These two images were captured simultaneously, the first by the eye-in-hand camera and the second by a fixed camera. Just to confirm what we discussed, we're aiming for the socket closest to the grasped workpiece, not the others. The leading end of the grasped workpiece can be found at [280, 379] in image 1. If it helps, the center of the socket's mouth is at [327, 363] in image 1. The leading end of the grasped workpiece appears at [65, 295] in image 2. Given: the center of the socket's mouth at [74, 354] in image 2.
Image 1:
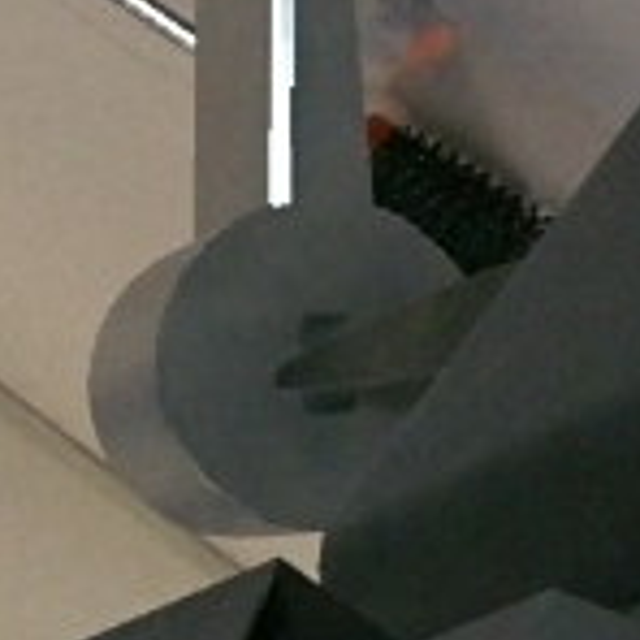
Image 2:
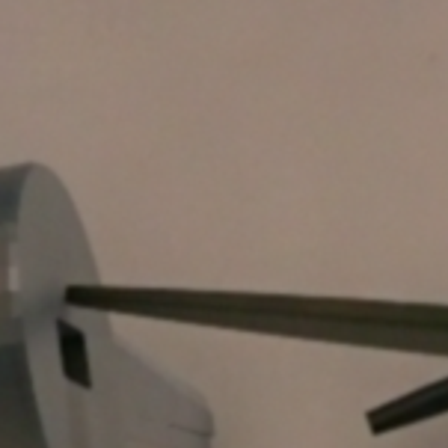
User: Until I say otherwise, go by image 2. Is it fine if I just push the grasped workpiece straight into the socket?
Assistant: No. Swing the grasped workpiece's back end 15.4° up in the image, pivoting on its leading end. Turn it 13.0° counterclockwise, as seen from its back end. Move the grasped workpiece 4.6 mm down in the image. Then guide it straight in.
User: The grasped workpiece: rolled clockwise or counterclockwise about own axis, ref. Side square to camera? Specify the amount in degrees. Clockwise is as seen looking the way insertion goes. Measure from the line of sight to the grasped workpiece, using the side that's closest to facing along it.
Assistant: 20.3° clockwise
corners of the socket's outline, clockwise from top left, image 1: [299, 313], [352, 312], [355, 413], [302, 415]
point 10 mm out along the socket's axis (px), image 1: [355, 355]
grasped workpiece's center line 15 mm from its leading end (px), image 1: [362, 355]
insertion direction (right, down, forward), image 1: [-0.42, 0.09, 0.90]
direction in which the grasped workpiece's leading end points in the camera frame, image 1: [-0.64, 0.16, 0.75]
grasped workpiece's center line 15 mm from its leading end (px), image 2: [257, 313]
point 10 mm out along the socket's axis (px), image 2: [199, 332]
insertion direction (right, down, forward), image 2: [-0.98, 0.18, 0.10]
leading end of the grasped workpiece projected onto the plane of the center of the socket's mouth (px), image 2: [62, 295]
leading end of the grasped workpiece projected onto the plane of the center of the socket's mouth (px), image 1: [279, 379]
